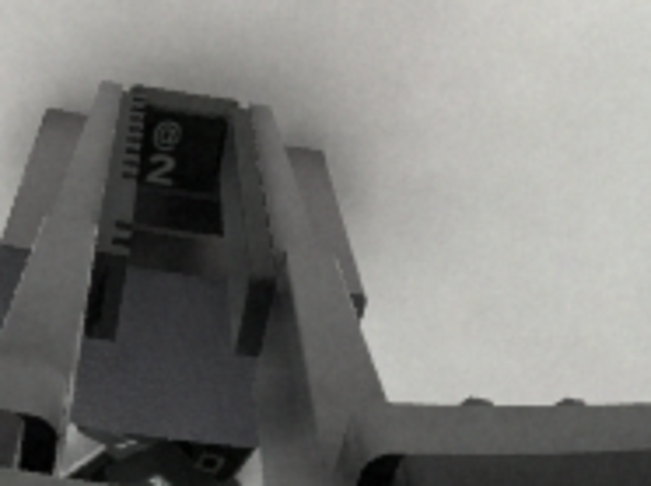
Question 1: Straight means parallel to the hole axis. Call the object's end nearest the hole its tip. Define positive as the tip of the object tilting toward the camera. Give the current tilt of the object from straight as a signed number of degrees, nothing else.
5
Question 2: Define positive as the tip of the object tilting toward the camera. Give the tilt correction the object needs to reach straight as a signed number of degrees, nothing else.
-5
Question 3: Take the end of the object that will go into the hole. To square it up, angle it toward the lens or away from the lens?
Away from the lens
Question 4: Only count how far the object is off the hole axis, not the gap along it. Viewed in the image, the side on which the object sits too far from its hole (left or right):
Left
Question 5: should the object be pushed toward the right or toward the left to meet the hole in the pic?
toward the right
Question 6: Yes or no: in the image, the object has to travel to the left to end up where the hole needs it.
No
